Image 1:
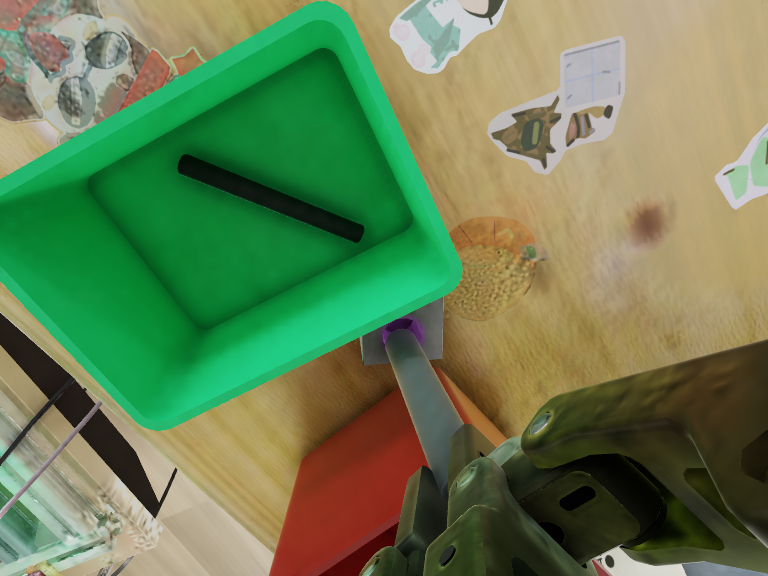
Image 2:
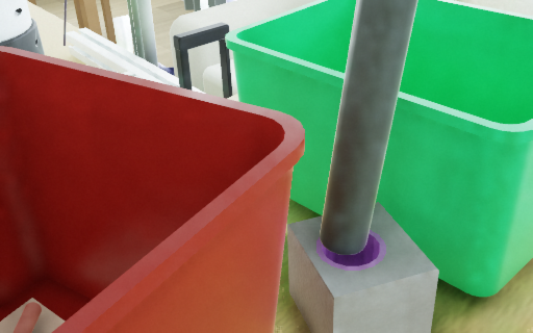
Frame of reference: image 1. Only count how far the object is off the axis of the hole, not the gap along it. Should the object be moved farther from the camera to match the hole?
No
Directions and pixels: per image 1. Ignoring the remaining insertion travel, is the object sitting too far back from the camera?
Yes.
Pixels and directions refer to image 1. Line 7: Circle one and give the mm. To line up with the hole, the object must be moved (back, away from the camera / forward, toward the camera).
Forward, toward the camera, 2.1 mm
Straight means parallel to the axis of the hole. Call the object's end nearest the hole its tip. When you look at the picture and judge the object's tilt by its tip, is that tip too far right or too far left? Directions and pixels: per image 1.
The tip is too far left.
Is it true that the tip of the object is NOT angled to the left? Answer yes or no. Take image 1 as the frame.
no
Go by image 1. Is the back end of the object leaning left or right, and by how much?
Right, 4°
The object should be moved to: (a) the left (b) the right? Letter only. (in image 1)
b
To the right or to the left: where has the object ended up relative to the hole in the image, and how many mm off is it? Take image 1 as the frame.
To the left, 2.0 mm
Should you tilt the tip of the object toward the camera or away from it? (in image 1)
toward
